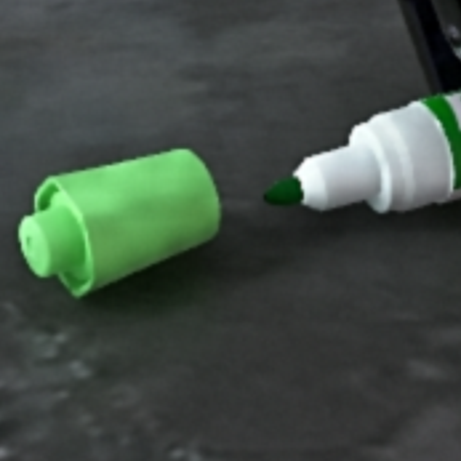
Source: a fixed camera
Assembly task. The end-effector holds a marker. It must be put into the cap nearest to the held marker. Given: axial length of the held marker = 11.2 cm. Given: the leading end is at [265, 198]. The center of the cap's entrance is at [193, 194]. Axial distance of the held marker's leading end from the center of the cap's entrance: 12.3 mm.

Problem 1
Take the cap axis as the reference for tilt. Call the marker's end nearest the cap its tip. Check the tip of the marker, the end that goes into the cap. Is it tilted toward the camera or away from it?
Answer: Away from it
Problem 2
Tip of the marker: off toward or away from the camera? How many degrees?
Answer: Away, 14°
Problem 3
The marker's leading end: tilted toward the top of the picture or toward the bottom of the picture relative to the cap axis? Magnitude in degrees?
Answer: 3° up
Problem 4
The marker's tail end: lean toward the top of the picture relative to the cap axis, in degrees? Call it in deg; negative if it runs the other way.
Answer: -3
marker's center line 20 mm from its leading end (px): [374, 167]
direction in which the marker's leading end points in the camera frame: [-0.93, 0.25, -0.28]
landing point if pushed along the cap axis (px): [202, 220]
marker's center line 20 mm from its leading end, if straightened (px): [358, 166]
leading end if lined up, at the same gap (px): [255, 174]
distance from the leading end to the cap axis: 4 mm
